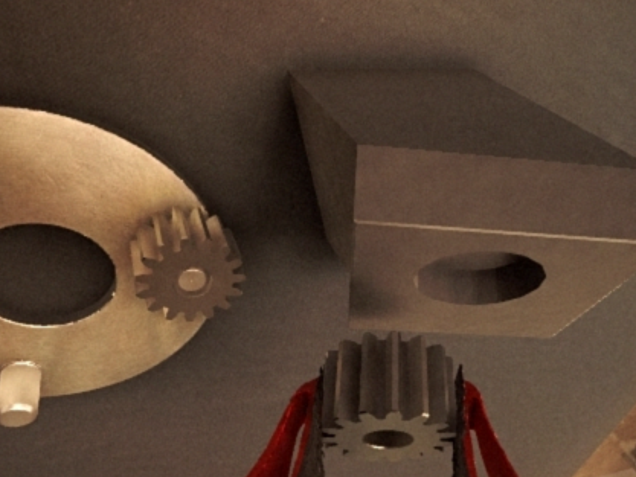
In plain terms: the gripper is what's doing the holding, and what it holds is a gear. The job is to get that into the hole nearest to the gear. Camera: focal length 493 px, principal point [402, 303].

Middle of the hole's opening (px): [478, 281]
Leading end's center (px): [388, 364]
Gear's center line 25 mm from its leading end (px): [387, 438]
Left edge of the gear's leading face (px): [324, 367]
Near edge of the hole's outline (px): [484, 250]
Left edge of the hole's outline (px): [413, 282]
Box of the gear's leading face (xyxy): [324, 330, 452, 392]
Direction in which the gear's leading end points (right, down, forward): [-0.01, -0.81, 0.58]
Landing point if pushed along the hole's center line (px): [390, 279]
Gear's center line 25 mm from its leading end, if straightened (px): [386, 442]
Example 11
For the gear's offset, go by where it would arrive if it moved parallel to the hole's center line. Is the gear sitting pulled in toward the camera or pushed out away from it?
Pulled in toward the camera, 2.6 mm.
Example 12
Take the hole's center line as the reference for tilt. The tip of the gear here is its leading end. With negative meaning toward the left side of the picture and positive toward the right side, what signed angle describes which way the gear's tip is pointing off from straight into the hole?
-2°
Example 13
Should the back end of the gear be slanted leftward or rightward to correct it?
It should be slanted leftward.
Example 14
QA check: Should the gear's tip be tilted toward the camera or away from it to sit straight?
The tip should be tilted 14° toward the camera.
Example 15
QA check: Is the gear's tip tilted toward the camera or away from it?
The tip is tilted 14° away from the camera.
